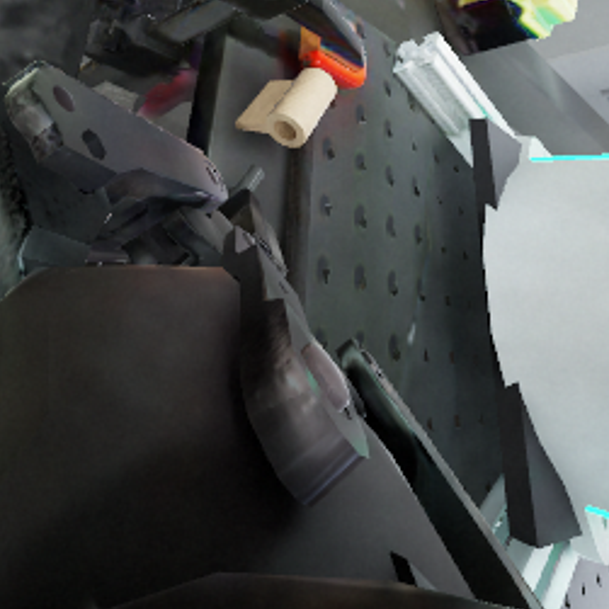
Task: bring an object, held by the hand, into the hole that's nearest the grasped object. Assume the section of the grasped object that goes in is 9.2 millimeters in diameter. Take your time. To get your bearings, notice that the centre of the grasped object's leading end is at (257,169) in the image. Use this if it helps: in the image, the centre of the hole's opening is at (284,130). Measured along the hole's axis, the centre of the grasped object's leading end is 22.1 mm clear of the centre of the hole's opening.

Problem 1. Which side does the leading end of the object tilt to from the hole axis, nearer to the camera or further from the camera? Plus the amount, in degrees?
Can't tell exactly from this view: somewhere between 36° nearer and 4° nearer. I'd look again from closer, or from another side.
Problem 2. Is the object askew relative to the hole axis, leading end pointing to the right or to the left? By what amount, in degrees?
Hard to tell from this view: somewhere between 24° left and 8° right. I'd look again from closer, or from another side.
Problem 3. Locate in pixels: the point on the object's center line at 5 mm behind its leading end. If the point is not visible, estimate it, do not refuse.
(250,180)
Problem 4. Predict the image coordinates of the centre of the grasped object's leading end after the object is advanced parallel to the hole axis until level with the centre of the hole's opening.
(285,130)
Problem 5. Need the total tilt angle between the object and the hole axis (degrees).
16°
